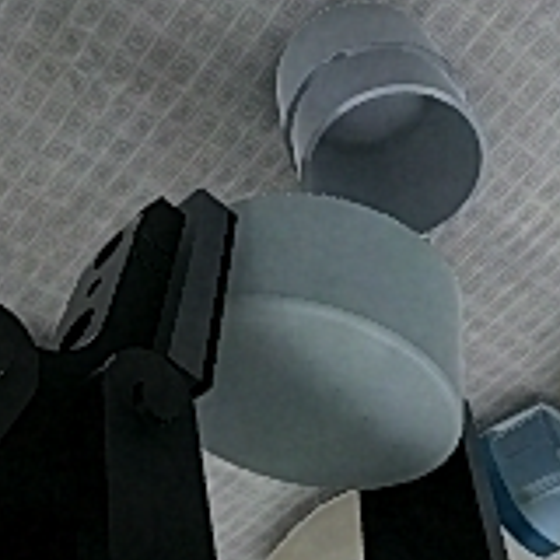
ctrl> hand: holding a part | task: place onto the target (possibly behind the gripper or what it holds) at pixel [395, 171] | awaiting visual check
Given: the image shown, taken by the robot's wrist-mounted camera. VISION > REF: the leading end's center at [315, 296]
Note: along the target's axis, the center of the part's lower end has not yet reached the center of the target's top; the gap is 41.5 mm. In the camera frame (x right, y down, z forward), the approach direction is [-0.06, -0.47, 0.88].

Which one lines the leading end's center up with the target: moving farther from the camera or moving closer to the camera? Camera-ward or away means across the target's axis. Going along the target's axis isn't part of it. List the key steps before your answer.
Leading end at [315, 296], target at [395, 171]
Gap along the axis ≈ 41.5 mm
Pushed straight on, it lands at [294, 173]
Its miss has a component of 24.8 px closer to the camera
Scale that way ≈ 3.57 px/mm
Offset = 24.8 / 3.57 = 6.9 mm
Answer: farther
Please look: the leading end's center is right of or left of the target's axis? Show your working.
Leading end at [315, 296], target at [395, 171]
Gap along the axis ≈ 41.5 mm
Pushed straight on, it lands at [294, 173]
Its miss has a component of 97.6 px left
Scale that way ≈ 4.28 px/mm
Offset = 97.6 / 4.28 = 22.8 mm
Answer: left
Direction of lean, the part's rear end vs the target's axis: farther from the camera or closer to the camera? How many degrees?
farther, 5 deg
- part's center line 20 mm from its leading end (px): [295, 396]
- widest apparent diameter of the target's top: 193 px
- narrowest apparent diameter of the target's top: 158 px
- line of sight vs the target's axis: 35 deg
